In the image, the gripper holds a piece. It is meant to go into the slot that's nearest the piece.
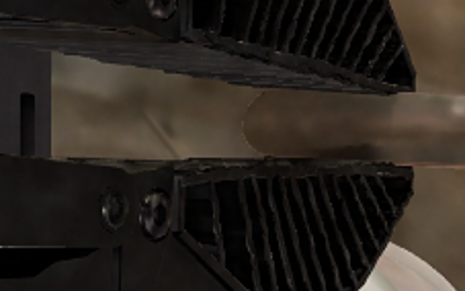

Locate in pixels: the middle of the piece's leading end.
(244, 122)
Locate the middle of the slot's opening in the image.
(27, 132)
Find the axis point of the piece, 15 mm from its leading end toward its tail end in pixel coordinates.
(340, 126)
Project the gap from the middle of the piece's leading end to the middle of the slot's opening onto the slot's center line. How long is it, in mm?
34.4 mm
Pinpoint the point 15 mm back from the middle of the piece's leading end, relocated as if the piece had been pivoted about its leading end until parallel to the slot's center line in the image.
(341, 124)
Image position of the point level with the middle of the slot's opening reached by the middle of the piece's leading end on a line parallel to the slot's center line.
(28, 116)
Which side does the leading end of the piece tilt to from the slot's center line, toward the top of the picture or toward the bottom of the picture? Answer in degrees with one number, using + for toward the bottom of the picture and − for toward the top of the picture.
-1
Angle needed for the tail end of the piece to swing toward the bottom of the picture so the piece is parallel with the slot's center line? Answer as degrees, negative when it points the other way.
-1
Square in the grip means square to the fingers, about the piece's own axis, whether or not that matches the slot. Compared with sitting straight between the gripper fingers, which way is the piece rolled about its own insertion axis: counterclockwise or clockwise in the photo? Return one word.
clockwise
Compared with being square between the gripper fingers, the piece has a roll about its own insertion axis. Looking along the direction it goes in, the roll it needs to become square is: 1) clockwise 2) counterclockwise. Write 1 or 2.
2
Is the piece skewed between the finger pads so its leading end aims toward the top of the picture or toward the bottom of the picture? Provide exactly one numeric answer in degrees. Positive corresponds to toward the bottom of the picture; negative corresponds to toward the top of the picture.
0
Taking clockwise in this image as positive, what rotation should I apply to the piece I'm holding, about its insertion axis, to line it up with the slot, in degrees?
-11°
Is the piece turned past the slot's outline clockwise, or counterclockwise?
clockwise
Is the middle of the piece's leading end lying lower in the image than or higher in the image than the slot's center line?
higher
